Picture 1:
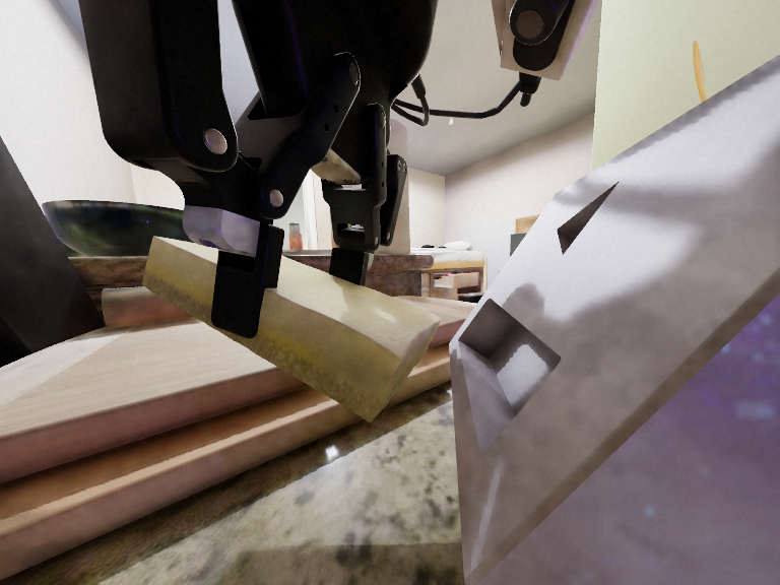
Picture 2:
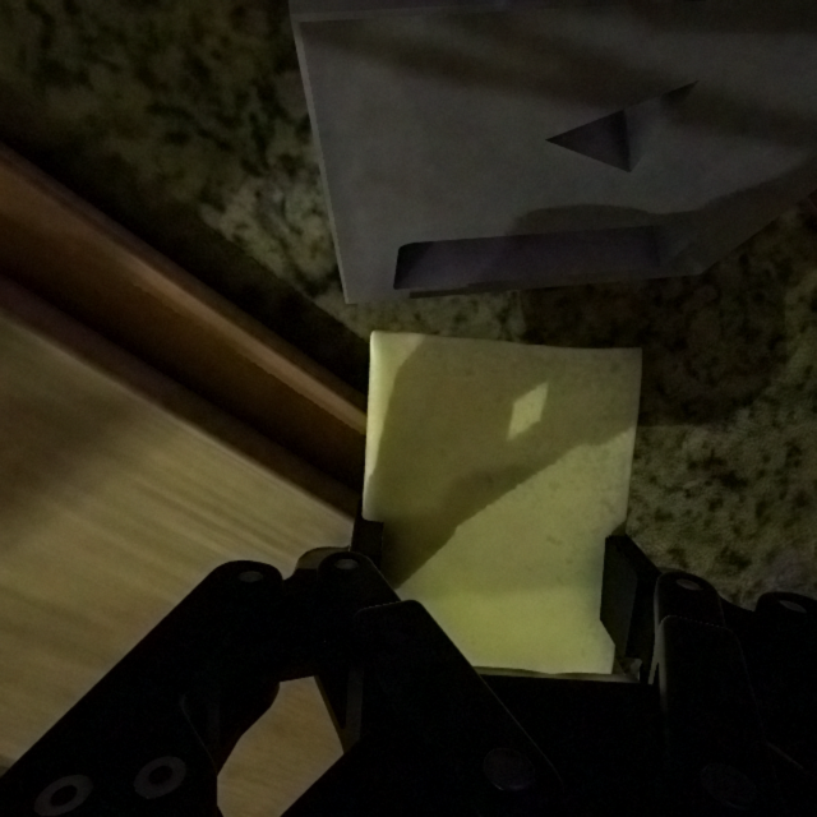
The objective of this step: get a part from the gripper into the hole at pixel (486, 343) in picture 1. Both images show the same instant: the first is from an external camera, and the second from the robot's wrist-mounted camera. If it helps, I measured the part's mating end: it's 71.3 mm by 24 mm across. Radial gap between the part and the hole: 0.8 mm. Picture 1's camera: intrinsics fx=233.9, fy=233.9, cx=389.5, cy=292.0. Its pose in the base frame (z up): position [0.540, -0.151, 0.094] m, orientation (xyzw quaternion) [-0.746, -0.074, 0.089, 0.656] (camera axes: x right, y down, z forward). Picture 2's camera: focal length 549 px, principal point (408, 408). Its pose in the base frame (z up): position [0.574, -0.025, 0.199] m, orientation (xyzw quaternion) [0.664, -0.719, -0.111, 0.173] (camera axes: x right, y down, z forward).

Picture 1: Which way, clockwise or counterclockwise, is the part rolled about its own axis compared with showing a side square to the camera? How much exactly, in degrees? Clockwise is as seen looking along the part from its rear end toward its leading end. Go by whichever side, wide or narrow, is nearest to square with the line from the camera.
Clockwise, 20°

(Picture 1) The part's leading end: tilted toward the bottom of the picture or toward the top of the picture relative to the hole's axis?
Up

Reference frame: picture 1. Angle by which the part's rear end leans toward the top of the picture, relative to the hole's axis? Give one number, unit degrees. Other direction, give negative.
-10

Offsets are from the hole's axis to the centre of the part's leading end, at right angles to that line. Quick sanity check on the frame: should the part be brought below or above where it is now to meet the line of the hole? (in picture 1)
Above

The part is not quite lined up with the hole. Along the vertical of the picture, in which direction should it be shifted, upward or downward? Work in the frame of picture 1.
Upward

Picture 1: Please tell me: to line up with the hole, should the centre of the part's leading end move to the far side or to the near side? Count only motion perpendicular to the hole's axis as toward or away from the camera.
Near side

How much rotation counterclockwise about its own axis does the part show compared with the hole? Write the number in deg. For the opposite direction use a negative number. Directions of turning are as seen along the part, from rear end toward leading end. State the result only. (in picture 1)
2

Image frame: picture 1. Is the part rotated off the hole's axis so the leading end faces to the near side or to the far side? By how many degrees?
Near side, 13°
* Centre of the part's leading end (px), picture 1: (420, 354)
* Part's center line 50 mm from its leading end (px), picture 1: (320, 308)
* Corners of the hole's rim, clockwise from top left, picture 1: (488, 296), (567, 355), (480, 457), (457, 339)
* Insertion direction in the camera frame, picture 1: [0.84, 0.54, -0.13]
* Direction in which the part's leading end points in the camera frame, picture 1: [0.88, 0.34, -0.32]
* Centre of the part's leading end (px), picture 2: (500, 340)
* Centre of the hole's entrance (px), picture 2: (543, 256)
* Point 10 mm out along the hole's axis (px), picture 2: (549, 295)
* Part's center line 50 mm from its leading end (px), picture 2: (487, 521)
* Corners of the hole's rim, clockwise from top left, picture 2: (396, 244), (718, 218), (662, 267), (394, 289)
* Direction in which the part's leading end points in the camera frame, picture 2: [0.06, -1.00, -0.05]
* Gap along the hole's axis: 14.5 mm
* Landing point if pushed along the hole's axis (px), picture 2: (493, 290)
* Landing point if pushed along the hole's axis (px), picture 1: (452, 376)
